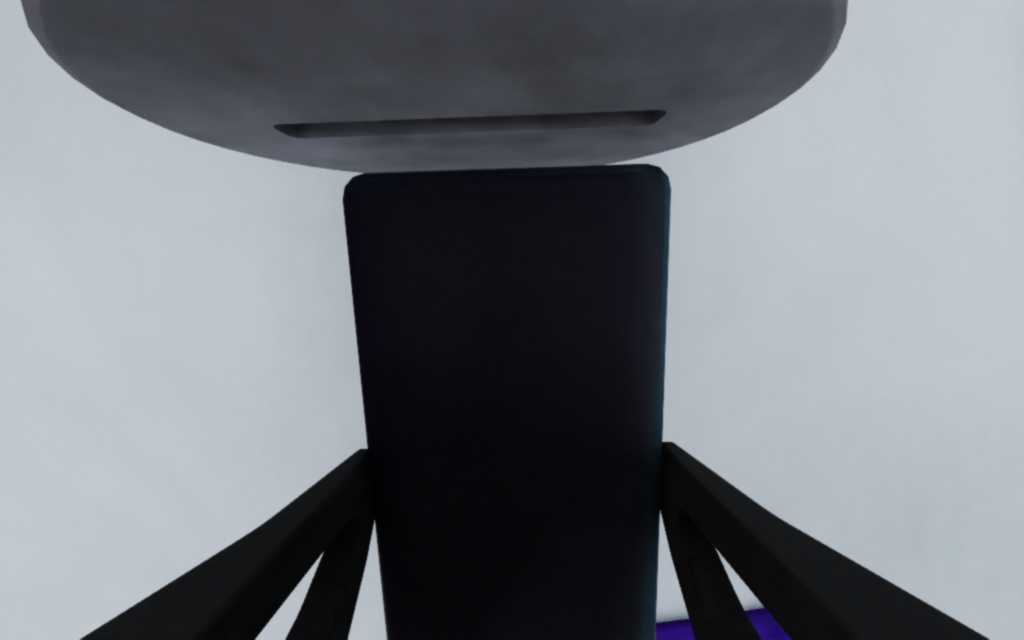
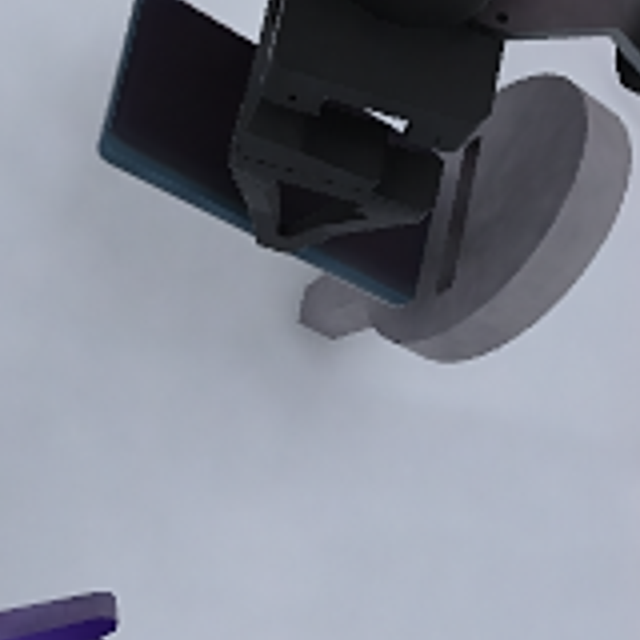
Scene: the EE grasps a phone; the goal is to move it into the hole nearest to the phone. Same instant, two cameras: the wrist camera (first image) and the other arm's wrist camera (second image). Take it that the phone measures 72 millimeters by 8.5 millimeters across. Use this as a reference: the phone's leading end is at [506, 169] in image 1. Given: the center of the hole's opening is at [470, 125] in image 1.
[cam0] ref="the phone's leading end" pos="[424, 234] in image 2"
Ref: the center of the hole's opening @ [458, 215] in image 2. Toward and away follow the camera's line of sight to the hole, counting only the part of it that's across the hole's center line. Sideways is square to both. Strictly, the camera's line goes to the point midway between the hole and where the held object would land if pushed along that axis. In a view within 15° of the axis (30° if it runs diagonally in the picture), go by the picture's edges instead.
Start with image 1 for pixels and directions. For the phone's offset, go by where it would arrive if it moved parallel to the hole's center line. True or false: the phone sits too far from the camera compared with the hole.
True
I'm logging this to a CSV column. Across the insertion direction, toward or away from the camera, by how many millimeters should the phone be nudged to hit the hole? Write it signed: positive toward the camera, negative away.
11.5
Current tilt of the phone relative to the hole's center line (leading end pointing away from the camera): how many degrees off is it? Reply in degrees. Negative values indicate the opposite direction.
-1
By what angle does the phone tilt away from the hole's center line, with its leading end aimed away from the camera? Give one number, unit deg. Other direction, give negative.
-1
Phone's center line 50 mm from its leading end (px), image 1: [513, 385]
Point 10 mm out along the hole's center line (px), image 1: [473, 179]
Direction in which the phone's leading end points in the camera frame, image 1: [-0.03, -0.98, -0.18]
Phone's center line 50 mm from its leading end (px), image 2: [335, 185]
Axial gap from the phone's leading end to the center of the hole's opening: 0.63 cm
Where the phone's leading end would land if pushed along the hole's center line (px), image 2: [434, 240]
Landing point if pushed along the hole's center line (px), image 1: [505, 140]
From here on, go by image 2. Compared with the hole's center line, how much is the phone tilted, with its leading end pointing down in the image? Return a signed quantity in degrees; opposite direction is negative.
-1
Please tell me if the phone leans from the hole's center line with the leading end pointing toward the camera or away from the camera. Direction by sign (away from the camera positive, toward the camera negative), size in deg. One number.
-1
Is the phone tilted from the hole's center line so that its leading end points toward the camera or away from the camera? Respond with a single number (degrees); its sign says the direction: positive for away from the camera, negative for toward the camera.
-1
